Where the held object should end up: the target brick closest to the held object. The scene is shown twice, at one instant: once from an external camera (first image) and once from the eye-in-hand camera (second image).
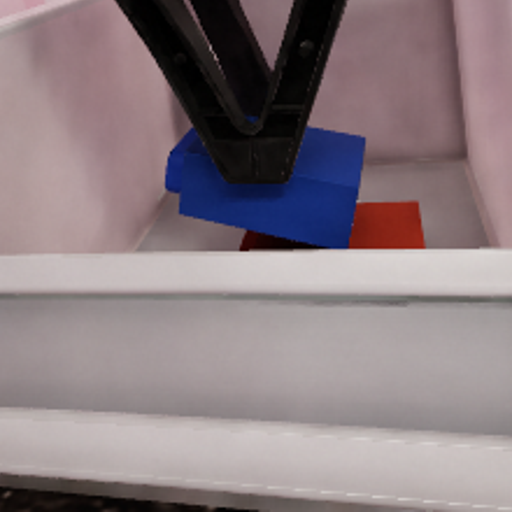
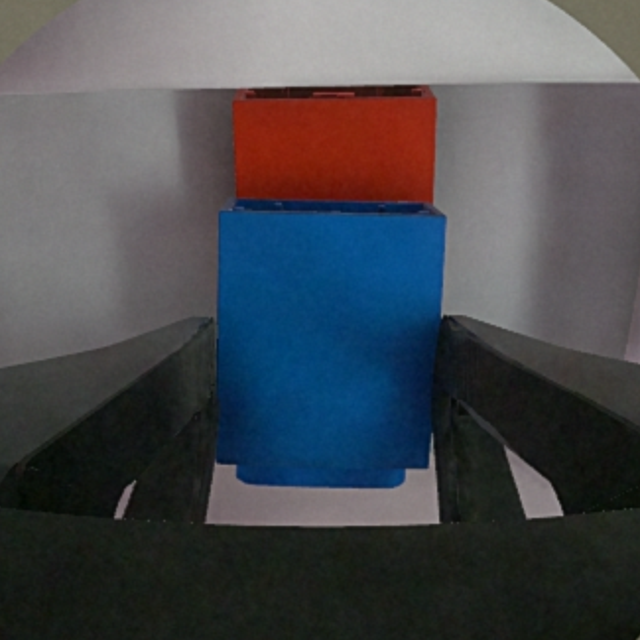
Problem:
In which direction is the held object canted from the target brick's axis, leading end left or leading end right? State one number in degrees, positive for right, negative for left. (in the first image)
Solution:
-14

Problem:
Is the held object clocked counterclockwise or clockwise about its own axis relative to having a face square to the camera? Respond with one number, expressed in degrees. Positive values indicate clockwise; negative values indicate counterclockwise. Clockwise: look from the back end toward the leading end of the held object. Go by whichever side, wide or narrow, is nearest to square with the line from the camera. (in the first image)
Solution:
+6

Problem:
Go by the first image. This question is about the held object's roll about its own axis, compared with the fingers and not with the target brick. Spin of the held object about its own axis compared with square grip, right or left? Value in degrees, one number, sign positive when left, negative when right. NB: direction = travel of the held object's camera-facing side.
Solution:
+2

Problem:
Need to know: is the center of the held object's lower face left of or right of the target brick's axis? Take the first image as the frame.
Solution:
left

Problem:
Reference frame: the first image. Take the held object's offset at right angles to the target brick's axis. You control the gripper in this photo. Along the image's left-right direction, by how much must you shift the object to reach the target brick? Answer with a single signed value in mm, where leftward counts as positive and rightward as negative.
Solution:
-14.7 mm

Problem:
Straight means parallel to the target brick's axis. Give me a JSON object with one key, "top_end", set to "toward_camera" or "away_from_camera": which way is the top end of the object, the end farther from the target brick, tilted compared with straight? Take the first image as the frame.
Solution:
{"top_end": "toward_camera"}

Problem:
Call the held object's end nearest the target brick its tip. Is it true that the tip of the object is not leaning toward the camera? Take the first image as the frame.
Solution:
Yes

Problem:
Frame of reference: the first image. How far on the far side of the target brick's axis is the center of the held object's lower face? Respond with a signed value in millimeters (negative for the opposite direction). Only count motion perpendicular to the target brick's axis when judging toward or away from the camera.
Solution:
+3.7

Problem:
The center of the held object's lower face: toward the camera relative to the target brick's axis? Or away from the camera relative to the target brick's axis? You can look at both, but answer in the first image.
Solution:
away

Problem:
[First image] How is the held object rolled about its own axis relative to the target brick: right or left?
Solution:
left

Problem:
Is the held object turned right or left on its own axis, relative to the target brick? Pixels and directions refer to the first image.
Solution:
left
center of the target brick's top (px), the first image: (337, 230)
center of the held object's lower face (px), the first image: (272, 203)
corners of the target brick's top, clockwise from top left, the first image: (266, 205), (419, 200), (429, 264), (245, 265)
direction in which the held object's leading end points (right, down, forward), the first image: [-0.09, 0.95, 0.31]
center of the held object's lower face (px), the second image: (326, 318)
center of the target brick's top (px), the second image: (335, 215)
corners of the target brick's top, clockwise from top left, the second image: (230, 99), (439, 97), (428, 320), (239, 321)
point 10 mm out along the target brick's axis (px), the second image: (337, 241)
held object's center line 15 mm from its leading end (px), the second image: (328, 345)
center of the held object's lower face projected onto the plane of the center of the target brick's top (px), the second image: (325, 298)
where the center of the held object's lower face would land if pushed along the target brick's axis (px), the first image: (275, 229)

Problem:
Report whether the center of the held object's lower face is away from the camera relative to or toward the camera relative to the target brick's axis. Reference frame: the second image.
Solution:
away

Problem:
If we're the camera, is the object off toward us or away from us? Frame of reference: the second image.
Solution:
away from us
